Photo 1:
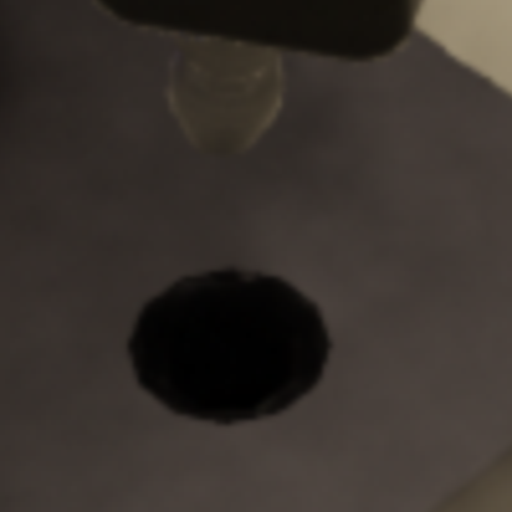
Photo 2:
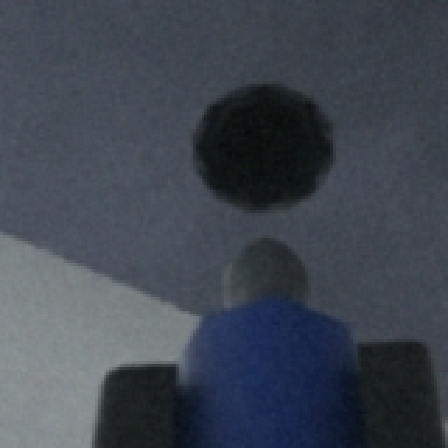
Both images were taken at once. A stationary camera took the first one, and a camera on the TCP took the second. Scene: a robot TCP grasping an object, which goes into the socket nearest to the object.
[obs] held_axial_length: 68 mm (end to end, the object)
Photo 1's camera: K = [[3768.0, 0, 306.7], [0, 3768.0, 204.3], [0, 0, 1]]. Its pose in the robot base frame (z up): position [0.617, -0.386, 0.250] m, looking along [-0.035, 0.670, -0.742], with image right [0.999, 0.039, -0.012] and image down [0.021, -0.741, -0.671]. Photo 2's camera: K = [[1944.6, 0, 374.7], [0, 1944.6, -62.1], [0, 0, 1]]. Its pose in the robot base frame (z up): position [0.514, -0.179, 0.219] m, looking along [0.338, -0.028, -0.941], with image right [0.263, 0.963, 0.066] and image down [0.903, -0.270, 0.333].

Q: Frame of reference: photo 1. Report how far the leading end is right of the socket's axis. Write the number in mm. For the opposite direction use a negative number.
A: 0.1
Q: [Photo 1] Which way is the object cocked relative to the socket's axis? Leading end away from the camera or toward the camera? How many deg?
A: away, 2°
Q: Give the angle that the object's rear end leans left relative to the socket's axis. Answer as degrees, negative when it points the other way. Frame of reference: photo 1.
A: -5
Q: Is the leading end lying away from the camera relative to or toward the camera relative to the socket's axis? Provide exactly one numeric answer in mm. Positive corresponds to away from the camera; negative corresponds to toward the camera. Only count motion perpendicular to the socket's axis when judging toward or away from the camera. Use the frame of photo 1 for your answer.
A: -0.1
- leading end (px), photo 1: (221, 132)
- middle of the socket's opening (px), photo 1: (229, 345)
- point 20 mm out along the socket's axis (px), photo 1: (221, 166)
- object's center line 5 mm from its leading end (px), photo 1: (225, 85)
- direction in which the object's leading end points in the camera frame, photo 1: [-0.08, 0.65, 0.76]
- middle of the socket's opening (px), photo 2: (263, 148)
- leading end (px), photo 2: (266, 257)
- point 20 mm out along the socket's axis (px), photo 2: (266, 238)
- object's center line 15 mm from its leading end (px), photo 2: (268, 354)
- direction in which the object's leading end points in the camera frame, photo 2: [-0.06, -0.42, 0.90]
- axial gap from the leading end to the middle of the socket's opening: 23.7 mm
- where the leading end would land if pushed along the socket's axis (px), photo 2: (263, 149)
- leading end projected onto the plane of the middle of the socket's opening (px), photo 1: (230, 345)
